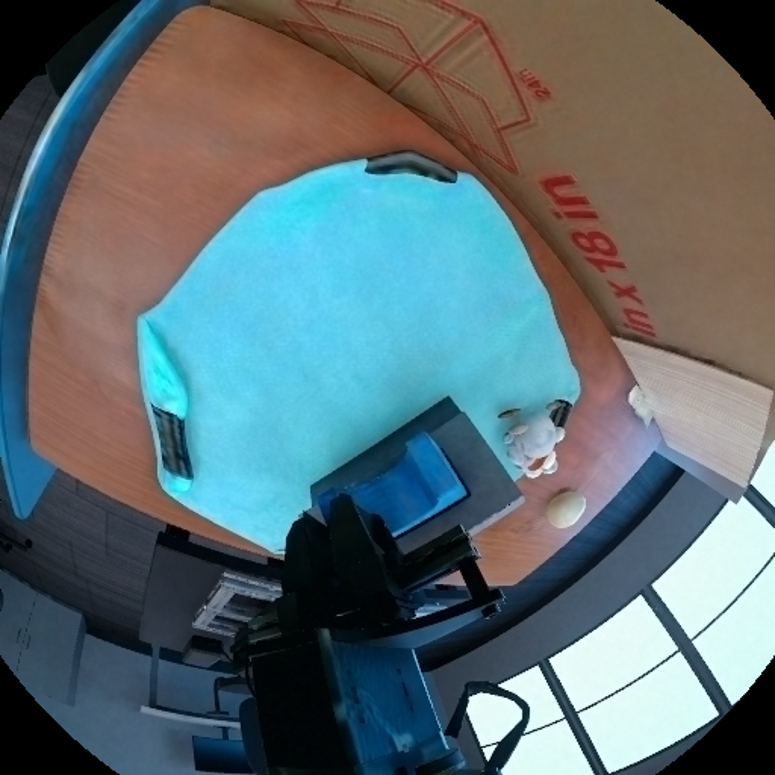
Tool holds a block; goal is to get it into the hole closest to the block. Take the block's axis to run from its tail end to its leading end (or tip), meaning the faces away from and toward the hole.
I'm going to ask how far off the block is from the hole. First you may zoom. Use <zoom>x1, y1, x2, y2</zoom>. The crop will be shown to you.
<zoom>300, 380, 510, 590</zoom>
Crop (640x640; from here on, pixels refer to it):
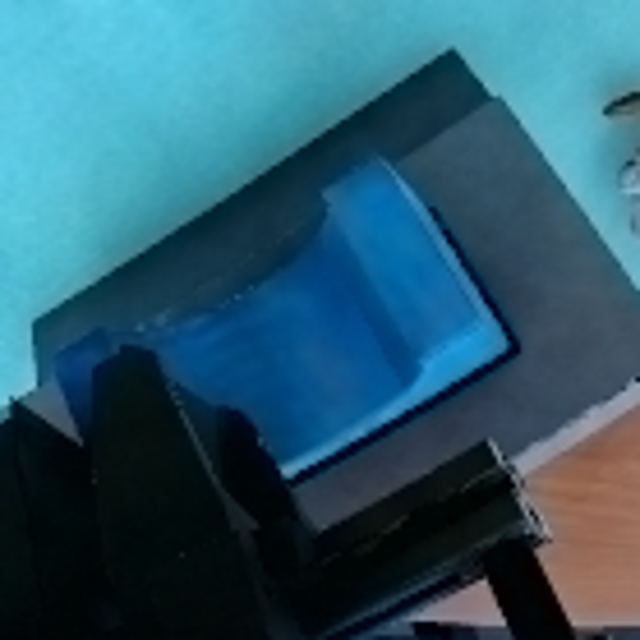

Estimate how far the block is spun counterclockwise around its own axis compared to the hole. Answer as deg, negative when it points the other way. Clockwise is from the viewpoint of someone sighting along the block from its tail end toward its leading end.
0

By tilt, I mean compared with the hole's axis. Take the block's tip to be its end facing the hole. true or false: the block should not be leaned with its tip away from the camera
true

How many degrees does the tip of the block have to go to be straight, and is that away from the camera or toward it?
7°, toward the camera

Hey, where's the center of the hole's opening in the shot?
(322, 371)

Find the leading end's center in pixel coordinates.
(313, 366)

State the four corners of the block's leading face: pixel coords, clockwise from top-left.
(135, 376), (422, 202), (512, 347), (203, 523)

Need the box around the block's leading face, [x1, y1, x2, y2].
[135, 202, 512, 523]

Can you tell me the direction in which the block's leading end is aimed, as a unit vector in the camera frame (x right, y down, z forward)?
[0.34, 0.42, 0.84]

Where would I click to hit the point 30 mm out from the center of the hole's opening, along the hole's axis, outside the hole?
(244, 329)

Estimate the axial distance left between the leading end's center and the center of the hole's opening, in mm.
4 mm

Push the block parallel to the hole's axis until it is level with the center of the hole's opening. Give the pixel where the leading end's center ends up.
(323, 371)

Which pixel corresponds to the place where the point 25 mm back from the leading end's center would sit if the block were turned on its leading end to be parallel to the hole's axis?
(247, 330)
